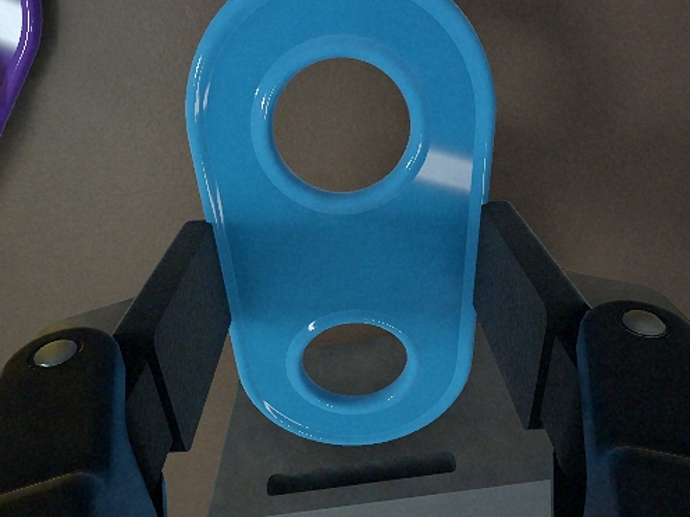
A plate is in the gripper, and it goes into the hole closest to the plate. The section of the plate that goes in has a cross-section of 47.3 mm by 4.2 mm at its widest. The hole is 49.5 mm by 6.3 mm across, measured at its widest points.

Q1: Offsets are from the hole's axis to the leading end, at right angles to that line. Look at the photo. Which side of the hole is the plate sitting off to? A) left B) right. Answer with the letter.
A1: B
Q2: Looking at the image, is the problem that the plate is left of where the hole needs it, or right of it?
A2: It's right of it.
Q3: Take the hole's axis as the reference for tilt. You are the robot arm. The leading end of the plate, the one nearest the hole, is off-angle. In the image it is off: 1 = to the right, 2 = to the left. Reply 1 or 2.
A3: 2
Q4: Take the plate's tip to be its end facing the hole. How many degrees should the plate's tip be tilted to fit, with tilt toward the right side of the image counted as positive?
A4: 6°
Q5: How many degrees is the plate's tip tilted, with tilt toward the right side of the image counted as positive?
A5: -6°
